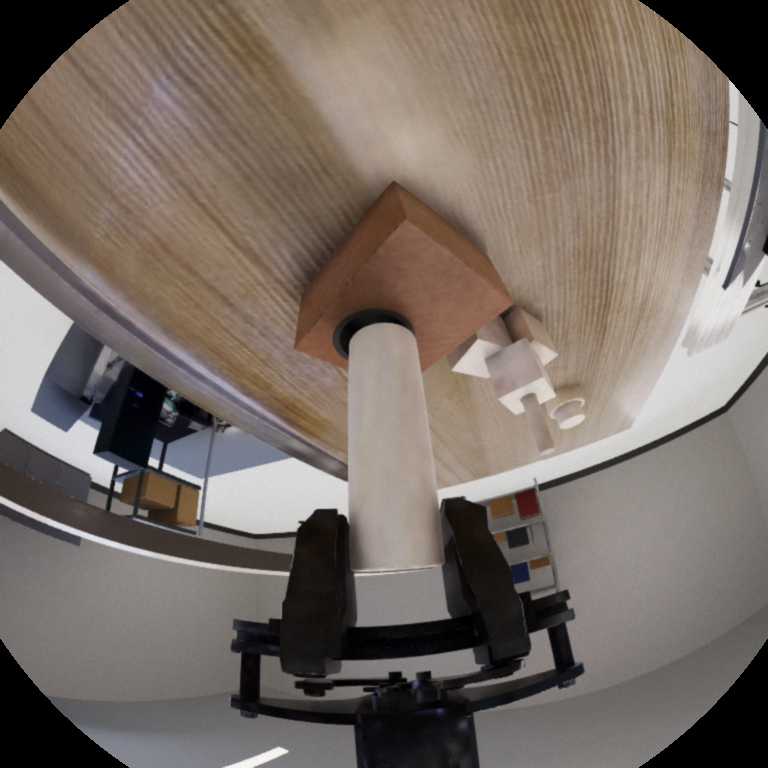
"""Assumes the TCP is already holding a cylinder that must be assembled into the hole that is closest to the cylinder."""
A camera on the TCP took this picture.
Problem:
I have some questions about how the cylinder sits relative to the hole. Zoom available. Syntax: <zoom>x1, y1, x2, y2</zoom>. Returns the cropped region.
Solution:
<zoom>200, 280, 590, 670</zoom>
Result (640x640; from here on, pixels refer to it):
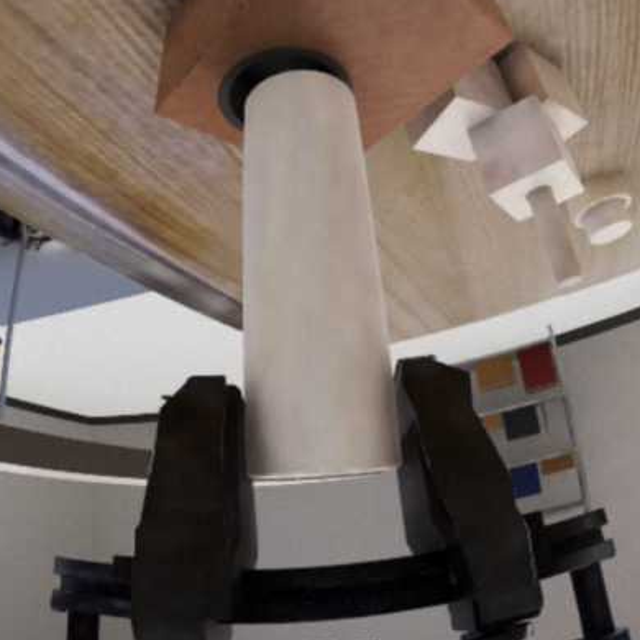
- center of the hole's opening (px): [285, 97]
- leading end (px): [300, 109]
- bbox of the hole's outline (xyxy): [228, 55, 342, 133]
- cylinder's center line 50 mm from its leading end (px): [312, 285]
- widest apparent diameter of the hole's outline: 114 px
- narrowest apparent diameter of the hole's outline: 78 px
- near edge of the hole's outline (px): [280, 55]
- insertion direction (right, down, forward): [-0.08, -0.82, 0.57]
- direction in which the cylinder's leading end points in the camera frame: [-0.06, -0.82, 0.57]
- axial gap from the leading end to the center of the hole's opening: 7.7 mm
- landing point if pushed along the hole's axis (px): [297, 88]
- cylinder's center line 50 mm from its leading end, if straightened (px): [319, 284]
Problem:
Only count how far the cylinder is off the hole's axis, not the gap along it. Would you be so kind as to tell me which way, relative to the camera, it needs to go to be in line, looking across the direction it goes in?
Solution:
Away from the camera
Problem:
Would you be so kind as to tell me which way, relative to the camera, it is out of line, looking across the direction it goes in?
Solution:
Toward the camera
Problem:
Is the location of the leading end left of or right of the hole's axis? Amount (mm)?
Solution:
right, 3.7 mm
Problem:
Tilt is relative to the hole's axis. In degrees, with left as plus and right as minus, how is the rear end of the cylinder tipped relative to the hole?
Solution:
+2°
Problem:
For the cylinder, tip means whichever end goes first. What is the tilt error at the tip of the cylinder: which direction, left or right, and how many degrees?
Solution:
Right, 2°
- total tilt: 2°
